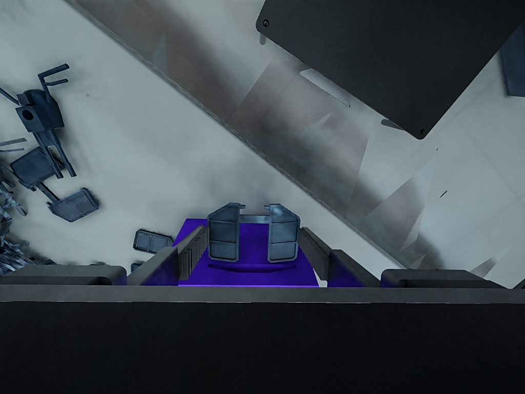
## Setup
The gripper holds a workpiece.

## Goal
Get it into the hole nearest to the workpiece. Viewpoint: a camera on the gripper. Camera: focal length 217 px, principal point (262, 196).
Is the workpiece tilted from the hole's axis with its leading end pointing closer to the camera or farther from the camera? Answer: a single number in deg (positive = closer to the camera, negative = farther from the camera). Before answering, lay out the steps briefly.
Leading end at (252, 260)
30 mm back along its center line: (254, 221)
If it were straight, that would be at (254, 225)
The difference has a component of 4.2 px farther from the camera
At about 0.81 px/mm, that's 4.2 / 0.81 = 5.2 mm
Its rear end leans asin(5.2 / 30) = 10° that way, so its leading end points closer to the camera
So: 10
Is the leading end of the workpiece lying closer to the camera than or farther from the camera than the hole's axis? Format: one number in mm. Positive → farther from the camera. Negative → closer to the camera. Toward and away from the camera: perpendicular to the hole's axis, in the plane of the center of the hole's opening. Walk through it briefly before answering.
Leading end at (252, 260), hole at (252, 268)
Gap along the axis ≈ 5.3 mm
Pushed straight in, it lands at (252, 265)
Its miss has a component of 2.5 px farther from the camera
Scale that way ≈ 1.0 px/mm
Offset = 2.5 / 1.0 = 2.5 mm
So: 2.5
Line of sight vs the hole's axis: 46°
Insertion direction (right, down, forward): [-0.05, 0.90, 0.44]
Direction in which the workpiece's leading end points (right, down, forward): [-0.04, 0.96, 0.27]
